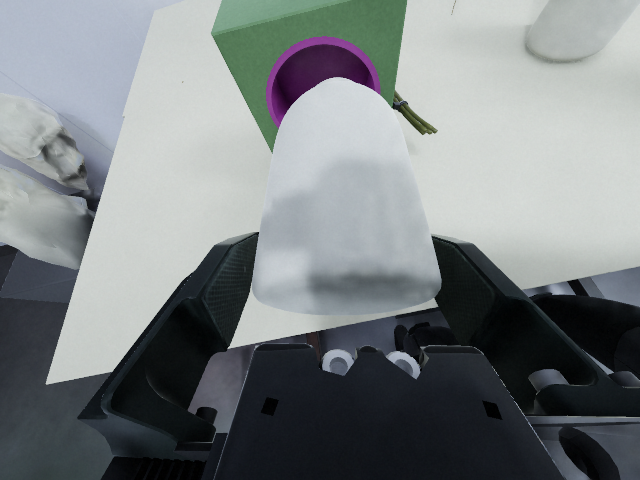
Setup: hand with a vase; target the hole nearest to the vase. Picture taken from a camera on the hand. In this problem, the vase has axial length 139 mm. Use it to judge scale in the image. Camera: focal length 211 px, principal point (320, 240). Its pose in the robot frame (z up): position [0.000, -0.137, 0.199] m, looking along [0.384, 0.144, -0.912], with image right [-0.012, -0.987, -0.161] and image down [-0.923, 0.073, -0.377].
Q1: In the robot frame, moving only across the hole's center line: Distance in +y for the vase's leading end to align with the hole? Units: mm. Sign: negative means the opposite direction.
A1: 9.1

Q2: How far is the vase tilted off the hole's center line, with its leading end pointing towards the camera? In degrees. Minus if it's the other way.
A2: -6

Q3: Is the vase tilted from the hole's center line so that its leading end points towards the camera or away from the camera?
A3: away

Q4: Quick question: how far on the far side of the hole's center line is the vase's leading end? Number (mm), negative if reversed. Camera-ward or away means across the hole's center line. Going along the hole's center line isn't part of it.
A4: -0.8

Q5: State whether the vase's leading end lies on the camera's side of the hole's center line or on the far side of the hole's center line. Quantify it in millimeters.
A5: camera's side, 0.8 mm

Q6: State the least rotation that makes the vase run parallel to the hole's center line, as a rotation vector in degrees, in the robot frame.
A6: [0, -6, 0]

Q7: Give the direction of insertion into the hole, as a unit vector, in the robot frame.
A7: [1.00, 0.00, 0.00]

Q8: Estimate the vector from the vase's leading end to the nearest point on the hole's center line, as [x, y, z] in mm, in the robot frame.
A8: [0.0, 9.1, 0.0]
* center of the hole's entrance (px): (323, 106)
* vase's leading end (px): (335, 112)
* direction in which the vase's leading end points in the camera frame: [0.01, -0.88, 0.47]
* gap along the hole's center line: 9.2 mm
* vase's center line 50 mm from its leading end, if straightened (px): (338, 165)
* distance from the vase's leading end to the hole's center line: 9.1 mm
